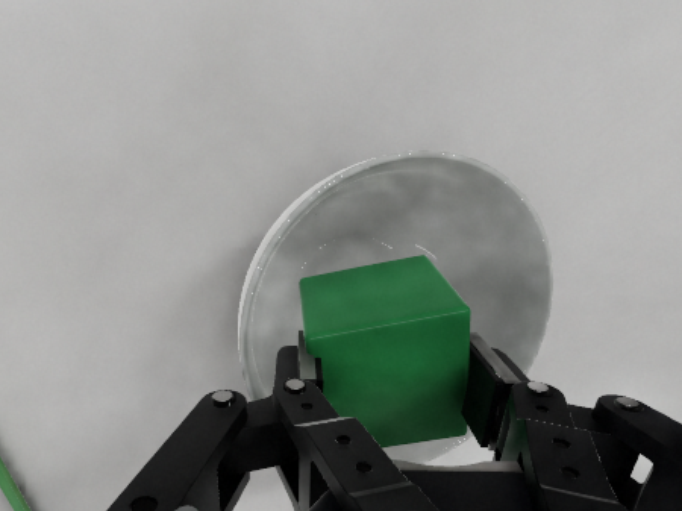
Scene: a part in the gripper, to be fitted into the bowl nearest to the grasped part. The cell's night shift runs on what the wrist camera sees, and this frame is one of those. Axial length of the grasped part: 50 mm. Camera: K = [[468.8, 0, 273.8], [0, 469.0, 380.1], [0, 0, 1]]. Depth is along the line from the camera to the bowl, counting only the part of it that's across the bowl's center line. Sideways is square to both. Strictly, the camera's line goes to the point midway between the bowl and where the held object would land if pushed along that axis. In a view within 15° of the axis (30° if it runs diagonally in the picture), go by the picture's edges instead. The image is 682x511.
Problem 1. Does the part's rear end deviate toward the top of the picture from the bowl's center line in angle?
No
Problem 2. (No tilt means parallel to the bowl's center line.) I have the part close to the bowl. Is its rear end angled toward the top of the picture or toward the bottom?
Bottom
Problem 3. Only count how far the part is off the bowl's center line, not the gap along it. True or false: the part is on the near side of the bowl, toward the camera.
True
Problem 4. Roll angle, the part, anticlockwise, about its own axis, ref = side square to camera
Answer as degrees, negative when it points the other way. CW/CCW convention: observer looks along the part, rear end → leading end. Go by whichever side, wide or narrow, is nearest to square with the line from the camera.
-13
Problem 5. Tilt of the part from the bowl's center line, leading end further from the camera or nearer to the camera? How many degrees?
Further, 7 degrees
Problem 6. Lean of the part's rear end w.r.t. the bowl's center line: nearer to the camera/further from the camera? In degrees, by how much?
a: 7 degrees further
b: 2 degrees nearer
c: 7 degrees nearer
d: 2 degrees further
c
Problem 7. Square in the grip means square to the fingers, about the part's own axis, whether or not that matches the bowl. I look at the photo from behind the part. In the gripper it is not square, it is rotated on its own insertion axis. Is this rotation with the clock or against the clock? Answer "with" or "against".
against
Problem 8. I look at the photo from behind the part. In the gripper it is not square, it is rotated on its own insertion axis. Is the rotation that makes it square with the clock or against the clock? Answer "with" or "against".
with
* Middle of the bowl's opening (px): (404, 337)
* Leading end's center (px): (367, 321)
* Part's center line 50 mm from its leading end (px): (392, 390)
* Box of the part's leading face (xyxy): [298, 252, 428, 380]
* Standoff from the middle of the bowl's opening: 12 mm
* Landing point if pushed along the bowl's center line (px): (355, 313)
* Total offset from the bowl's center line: 28 mm
